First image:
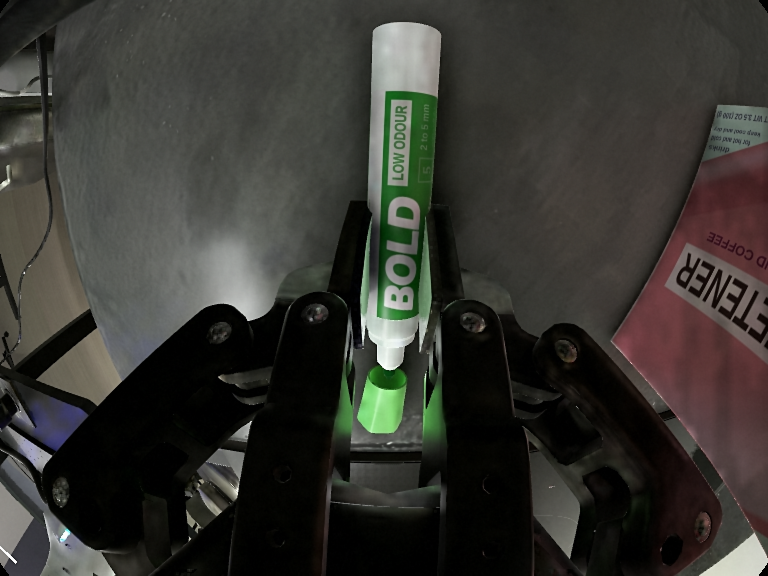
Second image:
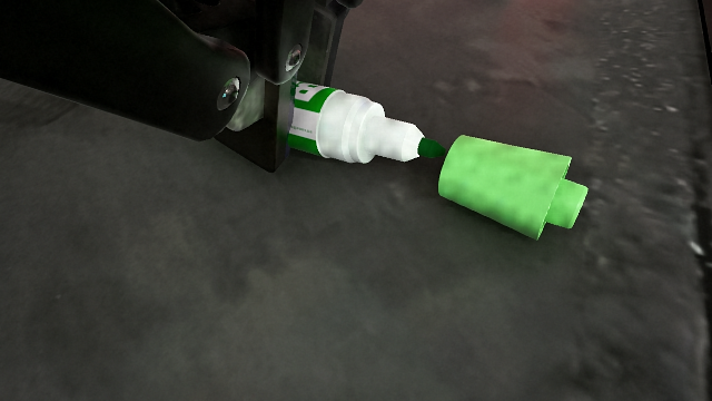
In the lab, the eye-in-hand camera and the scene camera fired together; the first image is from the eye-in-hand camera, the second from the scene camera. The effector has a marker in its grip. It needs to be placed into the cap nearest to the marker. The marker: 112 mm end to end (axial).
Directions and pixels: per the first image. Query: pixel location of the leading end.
(388,378)

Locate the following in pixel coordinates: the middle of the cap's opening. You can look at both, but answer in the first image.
(387,376)

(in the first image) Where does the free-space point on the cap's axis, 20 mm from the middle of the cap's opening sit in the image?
(396,332)

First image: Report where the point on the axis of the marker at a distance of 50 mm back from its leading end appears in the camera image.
(396,245)

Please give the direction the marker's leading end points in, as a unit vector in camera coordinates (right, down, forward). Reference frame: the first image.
[-0.04, 0.91, 0.42]

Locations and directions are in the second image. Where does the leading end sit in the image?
(444,152)

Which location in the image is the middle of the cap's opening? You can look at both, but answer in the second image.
(452,165)

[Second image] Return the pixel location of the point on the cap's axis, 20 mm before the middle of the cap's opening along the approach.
(380,141)

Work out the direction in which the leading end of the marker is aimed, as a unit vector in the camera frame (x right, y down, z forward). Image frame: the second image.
[0.87, 0.29, -0.39]

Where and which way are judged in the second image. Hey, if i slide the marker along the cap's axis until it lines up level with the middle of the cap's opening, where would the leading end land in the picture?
(453,155)

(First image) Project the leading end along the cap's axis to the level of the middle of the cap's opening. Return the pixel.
(387,382)

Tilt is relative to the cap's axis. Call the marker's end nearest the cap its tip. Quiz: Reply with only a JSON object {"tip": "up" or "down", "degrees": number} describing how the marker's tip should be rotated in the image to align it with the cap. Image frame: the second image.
{"tip": "down", "degrees": 4}

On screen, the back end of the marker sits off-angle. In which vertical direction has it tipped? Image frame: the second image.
Down

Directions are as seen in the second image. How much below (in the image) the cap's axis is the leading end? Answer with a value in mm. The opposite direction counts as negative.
-2.4

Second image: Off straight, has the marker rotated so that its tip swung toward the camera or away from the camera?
Away from the camera

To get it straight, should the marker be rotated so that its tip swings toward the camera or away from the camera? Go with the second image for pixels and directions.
Toward the camera

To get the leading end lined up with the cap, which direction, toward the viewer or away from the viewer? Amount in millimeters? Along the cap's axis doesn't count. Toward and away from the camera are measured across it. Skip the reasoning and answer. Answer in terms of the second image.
away, 2.5 mm

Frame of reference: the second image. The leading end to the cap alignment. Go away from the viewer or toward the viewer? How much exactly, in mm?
away, 2.5 mm

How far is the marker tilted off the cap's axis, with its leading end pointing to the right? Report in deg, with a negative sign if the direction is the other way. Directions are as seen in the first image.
6

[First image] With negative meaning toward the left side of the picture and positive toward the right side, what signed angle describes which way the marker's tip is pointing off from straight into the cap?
+6°

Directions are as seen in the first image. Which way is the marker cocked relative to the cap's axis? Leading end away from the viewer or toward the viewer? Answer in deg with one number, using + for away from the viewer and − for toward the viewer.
1

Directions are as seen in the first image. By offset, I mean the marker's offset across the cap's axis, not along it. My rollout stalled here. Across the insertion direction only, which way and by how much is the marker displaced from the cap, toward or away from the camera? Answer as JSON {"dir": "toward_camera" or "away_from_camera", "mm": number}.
{"dir": "toward_camera", "mm": 3.4}

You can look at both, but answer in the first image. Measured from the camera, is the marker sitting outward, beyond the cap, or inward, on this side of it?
Inward
